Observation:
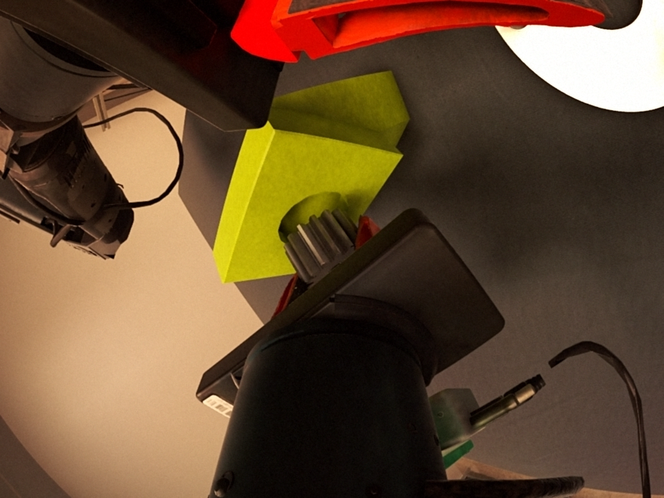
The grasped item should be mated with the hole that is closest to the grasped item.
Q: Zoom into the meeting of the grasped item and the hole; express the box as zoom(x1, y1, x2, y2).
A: zoom(210, 180, 360, 330)
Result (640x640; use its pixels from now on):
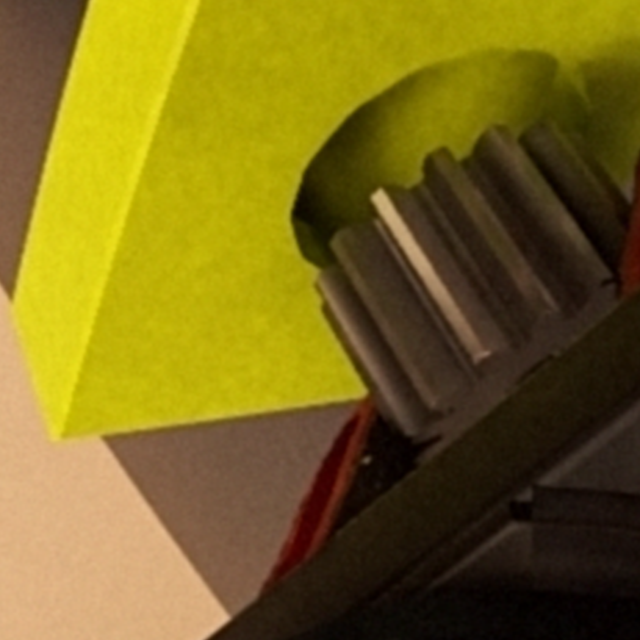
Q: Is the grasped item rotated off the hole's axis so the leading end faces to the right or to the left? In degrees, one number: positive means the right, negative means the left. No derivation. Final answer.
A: -3
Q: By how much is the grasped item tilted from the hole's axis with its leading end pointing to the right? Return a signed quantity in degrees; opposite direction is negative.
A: -3
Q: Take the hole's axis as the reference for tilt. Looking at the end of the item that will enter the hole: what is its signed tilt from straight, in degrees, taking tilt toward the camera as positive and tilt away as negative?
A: 7°
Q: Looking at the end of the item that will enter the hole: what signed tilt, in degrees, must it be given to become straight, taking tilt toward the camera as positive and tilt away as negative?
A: -7°
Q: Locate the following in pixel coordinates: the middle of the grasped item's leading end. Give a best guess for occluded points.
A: [452, 226]
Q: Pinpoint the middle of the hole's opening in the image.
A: [446, 174]
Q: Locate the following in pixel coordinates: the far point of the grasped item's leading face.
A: [483, 278]
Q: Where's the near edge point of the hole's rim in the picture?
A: [393, 82]
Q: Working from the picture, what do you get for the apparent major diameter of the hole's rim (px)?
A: 329 px
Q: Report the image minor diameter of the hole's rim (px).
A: 189 px
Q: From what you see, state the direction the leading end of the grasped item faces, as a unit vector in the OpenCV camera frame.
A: [-0.52, -0.77, 0.37]
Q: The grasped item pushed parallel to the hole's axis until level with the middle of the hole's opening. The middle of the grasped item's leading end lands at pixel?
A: [426, 182]
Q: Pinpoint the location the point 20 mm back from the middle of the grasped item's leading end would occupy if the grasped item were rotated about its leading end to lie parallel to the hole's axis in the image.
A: [519, 339]
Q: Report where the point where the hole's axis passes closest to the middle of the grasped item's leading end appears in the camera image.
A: [472, 217]
